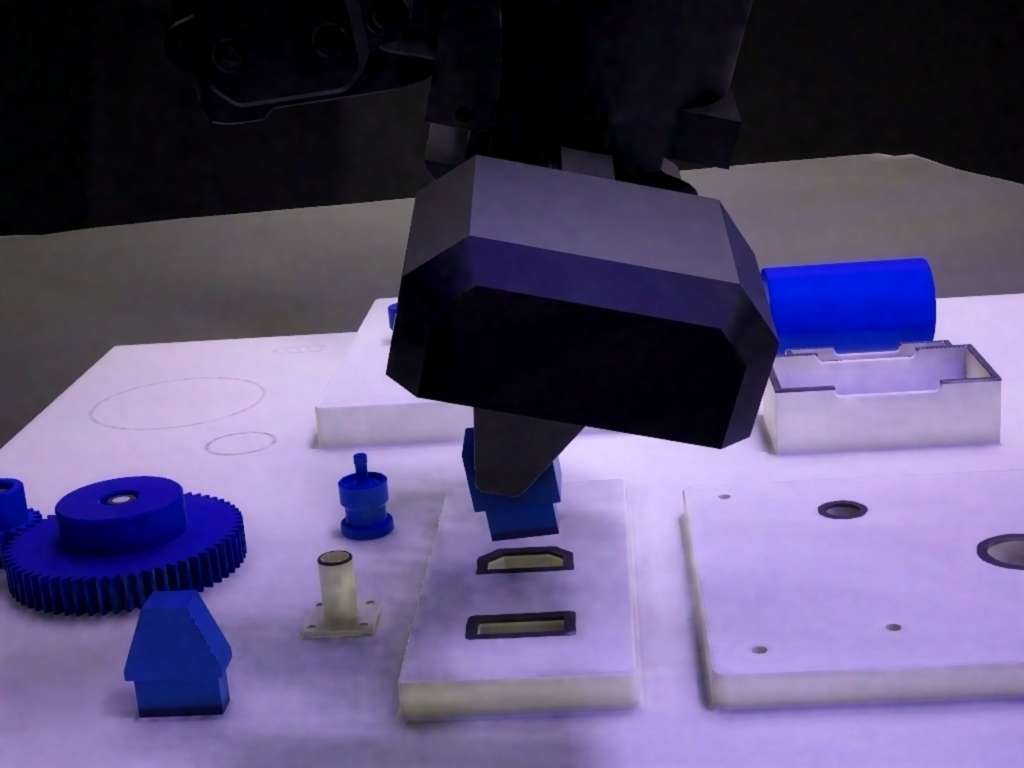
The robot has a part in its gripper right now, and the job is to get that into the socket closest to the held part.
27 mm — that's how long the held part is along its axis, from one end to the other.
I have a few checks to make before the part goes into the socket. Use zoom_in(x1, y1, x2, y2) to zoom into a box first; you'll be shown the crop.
zoom_in(440, 450, 600, 610)
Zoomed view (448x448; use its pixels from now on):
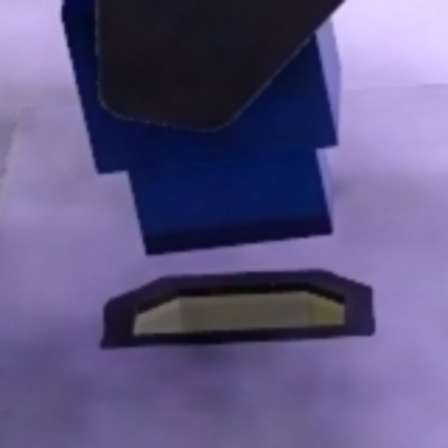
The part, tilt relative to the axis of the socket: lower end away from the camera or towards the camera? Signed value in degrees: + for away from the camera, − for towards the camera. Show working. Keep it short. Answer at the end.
If it were straight, the part would be seen about 68° from end-on
It's seen about 55° from end-on
Its rear end leans 68 - 55 = 13° towards the camera, so its lower end points away from the camera
Final answer: +13
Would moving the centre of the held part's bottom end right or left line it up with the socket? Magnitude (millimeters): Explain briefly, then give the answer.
Lower end at [241, 218], socket at [239, 307]
Gap along the axis ≈ 8.3 mm
Pushed straight in, it lands at [247, 306]
Its miss has a component of 8.1 px right
Scale that way ≈ 11.44 px/mm
Offset = 8.1 / 11.44 = 0.7 mm
Final answer: left, 0.7 mm
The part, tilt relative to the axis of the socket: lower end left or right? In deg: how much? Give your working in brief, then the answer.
Lower end at [241, 218]
10 mm back along its center line: [221, 124]
If it were straight, that would be at [233, 110]
The difference has a component of 12.9 px left
At about 11.63 px/mm, that's 12.9 / 11.63 = 1.1 mm
Its rear end leans asin(1.1 / 10) = 6° that way, so its lower end points right
Final answer: right, 6°
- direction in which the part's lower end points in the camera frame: [0.18, 0.85, 0.49]
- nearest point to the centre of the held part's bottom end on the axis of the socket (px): [233, 218]
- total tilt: 15°
